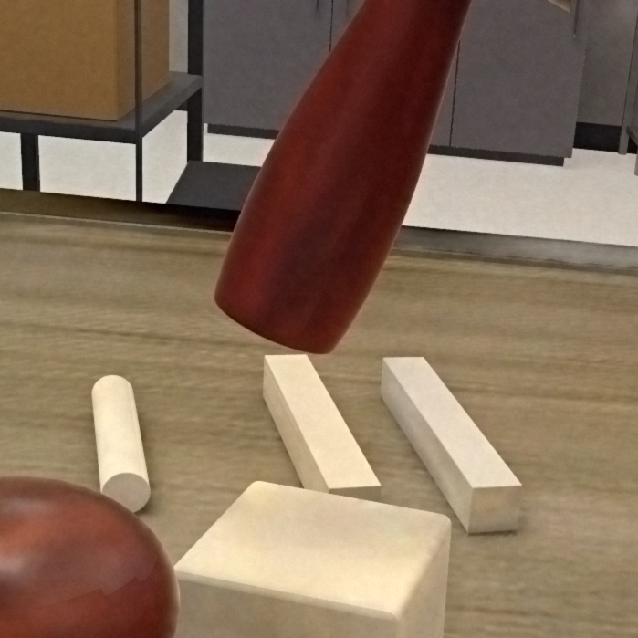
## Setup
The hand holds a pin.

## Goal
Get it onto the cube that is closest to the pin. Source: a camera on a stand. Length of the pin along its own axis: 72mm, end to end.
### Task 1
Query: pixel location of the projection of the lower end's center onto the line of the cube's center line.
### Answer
[330, 350]
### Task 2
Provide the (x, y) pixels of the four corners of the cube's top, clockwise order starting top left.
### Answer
[253, 475], [454, 513], [399, 613], [166, 566]
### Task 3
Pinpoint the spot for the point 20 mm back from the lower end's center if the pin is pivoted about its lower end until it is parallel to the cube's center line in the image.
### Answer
[279, 169]
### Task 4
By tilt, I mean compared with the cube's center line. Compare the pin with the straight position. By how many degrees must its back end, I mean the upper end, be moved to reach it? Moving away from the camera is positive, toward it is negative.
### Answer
-3°
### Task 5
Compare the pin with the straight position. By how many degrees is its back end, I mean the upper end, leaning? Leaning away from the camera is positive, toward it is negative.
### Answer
+3°
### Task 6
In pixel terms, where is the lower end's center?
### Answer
[273, 325]
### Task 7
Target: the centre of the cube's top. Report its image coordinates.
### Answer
[319, 538]
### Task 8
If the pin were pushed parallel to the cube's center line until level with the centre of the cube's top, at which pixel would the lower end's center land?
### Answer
[266, 507]
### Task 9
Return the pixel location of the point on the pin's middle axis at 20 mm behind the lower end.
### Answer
[338, 183]
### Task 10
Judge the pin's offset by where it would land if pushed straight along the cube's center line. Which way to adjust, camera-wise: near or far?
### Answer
Near.
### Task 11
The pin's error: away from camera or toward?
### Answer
Away from the camera.
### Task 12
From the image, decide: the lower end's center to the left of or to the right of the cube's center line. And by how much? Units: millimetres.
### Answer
7.2 mm left
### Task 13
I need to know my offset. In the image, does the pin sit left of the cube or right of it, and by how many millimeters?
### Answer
Left of it, 7.2 mm
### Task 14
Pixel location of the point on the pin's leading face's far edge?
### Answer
[274, 308]
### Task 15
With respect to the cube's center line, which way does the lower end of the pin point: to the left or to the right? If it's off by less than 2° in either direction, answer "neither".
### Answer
left
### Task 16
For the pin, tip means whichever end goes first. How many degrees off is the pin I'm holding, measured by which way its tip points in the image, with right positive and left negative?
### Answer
-21°
